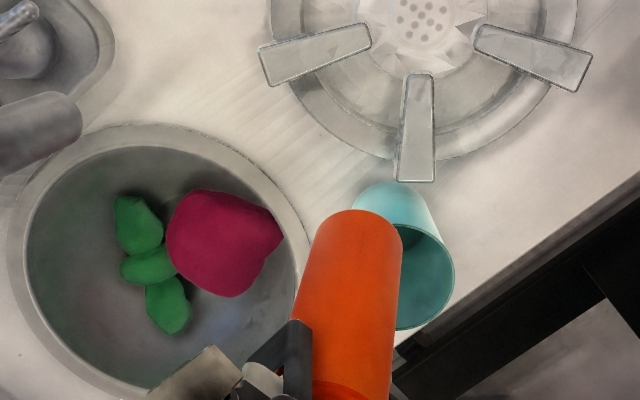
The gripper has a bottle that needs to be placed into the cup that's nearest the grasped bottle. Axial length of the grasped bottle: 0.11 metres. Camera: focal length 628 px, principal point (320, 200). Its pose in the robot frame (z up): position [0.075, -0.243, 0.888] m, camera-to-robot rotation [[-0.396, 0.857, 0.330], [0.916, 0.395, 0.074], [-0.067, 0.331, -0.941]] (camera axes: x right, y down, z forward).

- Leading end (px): (358, 244)
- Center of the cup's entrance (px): (395, 279)
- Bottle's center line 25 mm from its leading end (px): (349, 287)
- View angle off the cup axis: 26.6°
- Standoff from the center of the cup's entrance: 6.0 mm
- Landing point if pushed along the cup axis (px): (358, 238)
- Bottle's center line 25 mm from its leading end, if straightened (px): (357, 273)
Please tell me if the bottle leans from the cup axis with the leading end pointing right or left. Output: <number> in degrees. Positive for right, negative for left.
+7.0
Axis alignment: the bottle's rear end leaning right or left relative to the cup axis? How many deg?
7.0° left
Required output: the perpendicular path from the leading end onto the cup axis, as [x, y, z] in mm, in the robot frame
[9.9, 20.5, 0.0]
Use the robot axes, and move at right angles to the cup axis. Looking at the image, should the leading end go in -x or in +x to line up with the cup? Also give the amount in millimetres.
9.9 mm +x
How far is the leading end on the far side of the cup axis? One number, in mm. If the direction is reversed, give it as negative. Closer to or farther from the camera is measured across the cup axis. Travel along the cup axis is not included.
-18.2
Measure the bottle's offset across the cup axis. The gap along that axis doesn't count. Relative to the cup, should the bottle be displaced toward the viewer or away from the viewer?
Away from the viewer
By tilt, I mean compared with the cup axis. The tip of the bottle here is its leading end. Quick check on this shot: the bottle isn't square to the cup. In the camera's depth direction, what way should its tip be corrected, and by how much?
Away from the camera, 13.2°
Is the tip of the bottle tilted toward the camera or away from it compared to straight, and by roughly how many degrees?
Toward the camera, 13.2°
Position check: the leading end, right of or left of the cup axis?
Left
